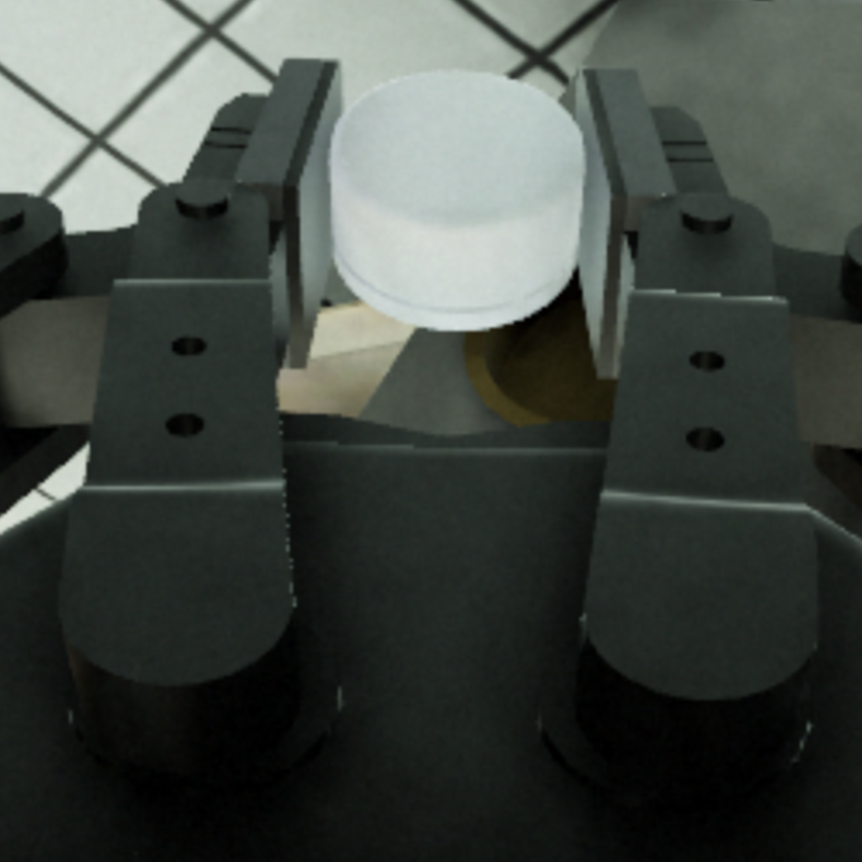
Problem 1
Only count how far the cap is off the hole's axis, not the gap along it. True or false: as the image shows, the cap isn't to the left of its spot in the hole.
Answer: False
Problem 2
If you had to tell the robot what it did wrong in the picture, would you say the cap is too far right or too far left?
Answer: I'd say it's too far left.
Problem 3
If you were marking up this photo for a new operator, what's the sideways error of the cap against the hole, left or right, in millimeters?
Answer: Left, 15 mm
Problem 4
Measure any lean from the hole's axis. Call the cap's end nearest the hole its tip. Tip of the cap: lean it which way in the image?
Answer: Right
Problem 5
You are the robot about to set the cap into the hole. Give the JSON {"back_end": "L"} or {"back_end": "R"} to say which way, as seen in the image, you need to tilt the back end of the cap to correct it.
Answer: {"back_end": "L"}
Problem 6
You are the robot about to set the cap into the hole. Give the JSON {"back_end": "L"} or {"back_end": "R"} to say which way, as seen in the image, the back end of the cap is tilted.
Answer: {"back_end": "R"}
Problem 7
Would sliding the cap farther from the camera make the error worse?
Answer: Yes
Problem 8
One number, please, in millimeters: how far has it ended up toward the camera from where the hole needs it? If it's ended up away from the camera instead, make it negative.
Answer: -7 mm
